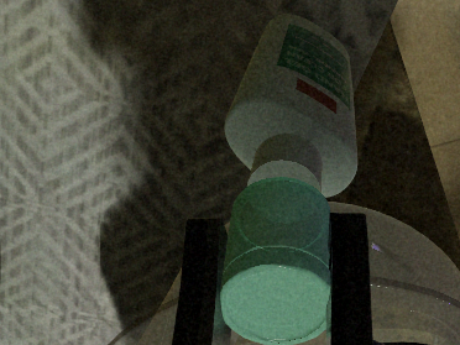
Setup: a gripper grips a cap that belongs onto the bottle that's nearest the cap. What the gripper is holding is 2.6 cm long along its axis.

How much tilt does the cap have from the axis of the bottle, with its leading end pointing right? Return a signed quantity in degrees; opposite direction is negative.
-4

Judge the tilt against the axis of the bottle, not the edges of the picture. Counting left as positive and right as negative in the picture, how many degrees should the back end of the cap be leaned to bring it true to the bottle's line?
4°

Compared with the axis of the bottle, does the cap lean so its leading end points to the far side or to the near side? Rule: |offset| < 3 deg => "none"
Near side

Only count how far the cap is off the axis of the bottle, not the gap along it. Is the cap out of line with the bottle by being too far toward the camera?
No
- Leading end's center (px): (281,215)
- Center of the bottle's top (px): (283,192)
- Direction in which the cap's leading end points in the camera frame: [0.03, -0.46, 0.89]
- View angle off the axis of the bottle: 34 deg
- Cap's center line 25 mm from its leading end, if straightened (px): (269,295)
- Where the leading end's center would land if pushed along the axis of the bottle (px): (283,198)
